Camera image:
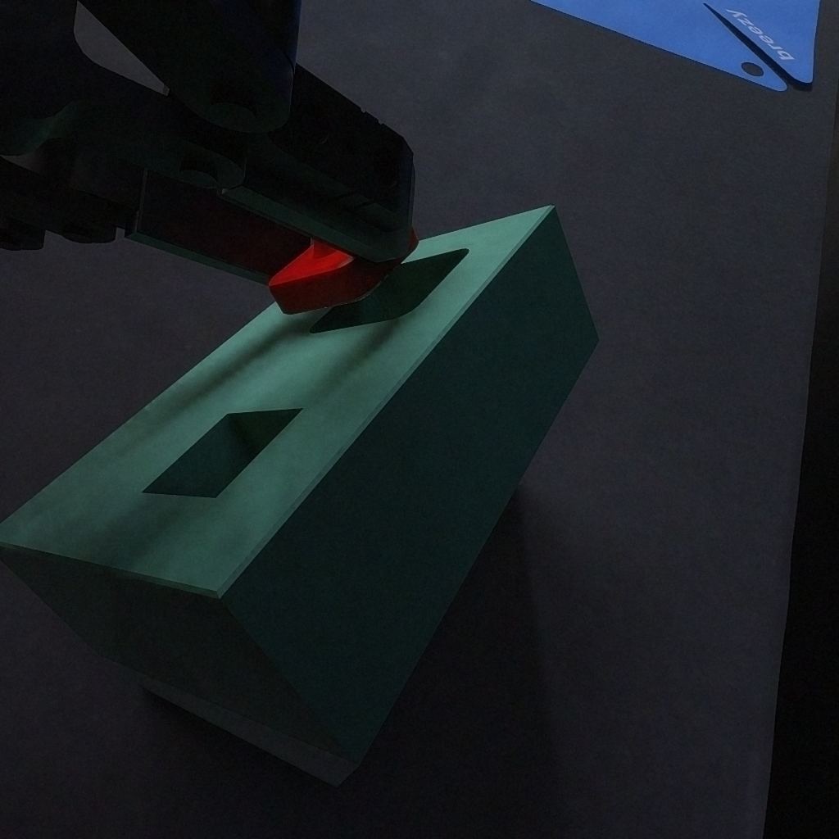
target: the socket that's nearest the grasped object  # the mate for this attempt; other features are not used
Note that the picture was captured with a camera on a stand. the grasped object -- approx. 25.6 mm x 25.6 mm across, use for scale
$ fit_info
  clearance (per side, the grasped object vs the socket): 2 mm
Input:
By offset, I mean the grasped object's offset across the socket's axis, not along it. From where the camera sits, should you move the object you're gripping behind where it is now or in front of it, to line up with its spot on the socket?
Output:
In front
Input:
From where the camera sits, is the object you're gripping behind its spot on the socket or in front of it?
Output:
Behind
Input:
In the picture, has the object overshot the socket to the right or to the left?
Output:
It has overshot to the left.
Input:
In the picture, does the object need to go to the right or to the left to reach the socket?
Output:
It needs to go to the right.
